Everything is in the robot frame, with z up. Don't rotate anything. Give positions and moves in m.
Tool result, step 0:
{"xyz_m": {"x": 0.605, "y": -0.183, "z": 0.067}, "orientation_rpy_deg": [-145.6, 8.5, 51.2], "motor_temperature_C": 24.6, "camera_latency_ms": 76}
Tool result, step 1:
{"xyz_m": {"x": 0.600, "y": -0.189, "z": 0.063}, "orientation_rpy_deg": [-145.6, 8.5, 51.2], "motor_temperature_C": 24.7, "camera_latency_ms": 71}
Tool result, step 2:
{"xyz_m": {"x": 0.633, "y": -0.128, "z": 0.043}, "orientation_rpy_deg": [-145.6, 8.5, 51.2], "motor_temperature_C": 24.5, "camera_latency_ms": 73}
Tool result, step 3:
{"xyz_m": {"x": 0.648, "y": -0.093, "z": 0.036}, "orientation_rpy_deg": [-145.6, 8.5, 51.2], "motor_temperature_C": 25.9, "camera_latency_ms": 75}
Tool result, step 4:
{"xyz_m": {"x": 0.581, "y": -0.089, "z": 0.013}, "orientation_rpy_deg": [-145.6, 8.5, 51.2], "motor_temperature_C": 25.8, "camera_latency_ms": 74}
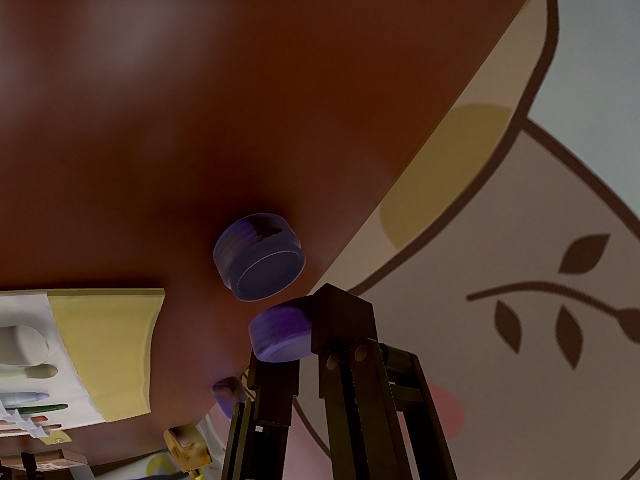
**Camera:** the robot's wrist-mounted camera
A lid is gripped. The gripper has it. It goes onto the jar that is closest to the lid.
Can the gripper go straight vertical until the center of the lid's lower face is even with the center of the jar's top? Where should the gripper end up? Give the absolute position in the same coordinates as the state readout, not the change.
{"x": 0.581, "y": -0.089, "z": -0.007}
